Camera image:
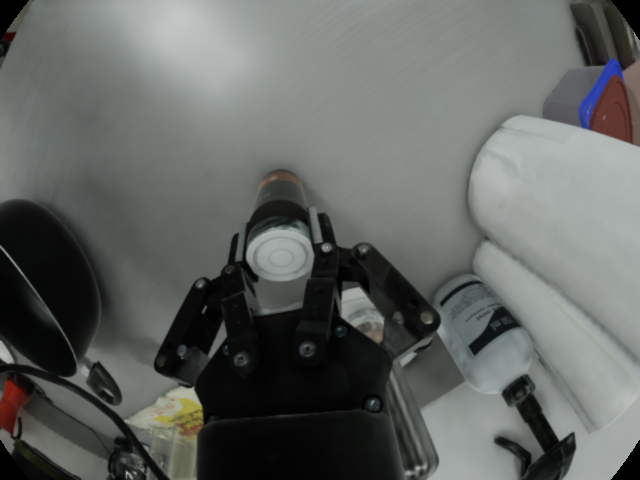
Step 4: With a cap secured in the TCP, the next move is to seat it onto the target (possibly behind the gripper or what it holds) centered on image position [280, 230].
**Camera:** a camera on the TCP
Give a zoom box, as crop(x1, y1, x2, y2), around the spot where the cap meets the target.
crop(230, 170, 350, 290)
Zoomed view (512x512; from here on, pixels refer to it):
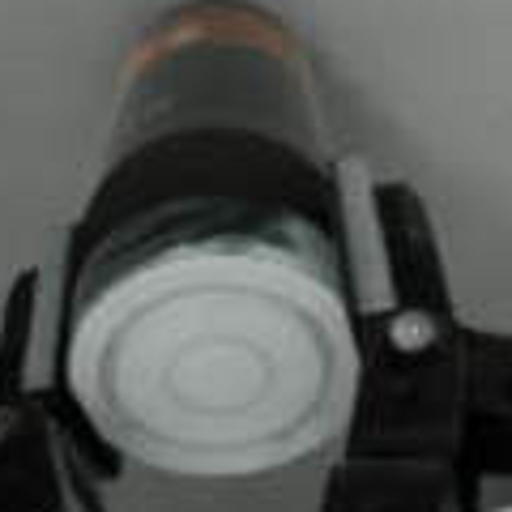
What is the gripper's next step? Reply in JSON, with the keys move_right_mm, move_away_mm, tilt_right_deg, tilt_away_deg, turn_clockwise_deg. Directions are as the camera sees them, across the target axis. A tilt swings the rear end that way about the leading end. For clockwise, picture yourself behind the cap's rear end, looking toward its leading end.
{"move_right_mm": -0.2, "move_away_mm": -4.8, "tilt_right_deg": -2, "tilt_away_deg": -13, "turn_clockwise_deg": 0}
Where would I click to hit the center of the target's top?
(215, 257)
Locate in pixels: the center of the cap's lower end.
(215, 313)
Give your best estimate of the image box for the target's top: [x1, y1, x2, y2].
[79, 128, 350, 374]
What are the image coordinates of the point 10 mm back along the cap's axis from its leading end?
(218, 362)
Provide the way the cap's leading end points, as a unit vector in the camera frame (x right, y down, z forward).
[-0.15, -0.66, 0.74]
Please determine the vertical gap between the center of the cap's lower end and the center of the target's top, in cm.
0.81 cm
